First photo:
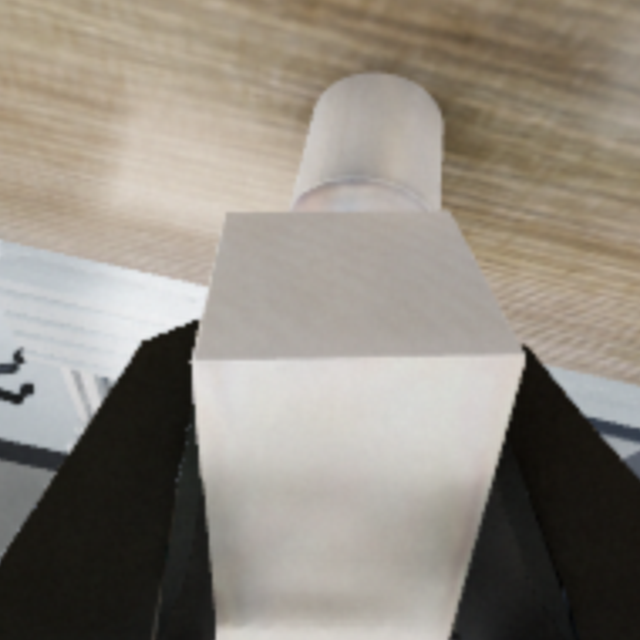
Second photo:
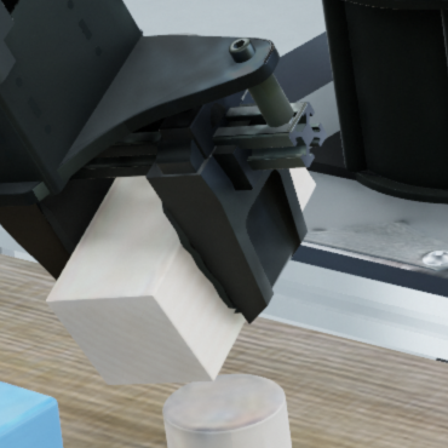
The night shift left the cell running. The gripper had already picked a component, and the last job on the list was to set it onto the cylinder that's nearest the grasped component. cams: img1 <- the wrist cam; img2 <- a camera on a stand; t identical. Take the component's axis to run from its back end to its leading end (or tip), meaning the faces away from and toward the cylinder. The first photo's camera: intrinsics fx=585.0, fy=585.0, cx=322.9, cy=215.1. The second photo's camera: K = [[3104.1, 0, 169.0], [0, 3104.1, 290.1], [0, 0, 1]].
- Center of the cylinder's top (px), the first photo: (361, 232)
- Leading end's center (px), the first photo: (327, 381)
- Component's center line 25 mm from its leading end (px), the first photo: (338, 535)
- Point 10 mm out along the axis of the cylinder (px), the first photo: (355, 275)
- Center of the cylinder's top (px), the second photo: (223, 401)
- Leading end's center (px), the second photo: (213, 284)
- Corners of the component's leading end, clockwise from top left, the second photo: (214, 190), (317, 184), (213, 385), (107, 386)
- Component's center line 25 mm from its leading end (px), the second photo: (163, 208)
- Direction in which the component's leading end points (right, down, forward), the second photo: [0.46, 0.68, 0.57]
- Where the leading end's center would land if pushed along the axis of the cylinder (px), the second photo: (229, 403)
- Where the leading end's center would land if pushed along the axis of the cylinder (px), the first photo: (351, 229)

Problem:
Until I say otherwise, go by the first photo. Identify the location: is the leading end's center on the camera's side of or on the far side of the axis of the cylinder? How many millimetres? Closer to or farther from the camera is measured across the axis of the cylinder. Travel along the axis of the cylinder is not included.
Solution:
Camera's side, 0.4 mm

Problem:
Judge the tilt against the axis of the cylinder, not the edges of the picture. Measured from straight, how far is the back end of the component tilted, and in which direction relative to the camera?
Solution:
22°, toward the camera

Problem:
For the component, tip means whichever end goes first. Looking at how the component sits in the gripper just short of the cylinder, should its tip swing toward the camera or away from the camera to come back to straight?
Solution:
Its tip should swing 22° toward the camera.

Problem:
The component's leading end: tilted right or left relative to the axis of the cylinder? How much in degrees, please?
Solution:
Left, 10°
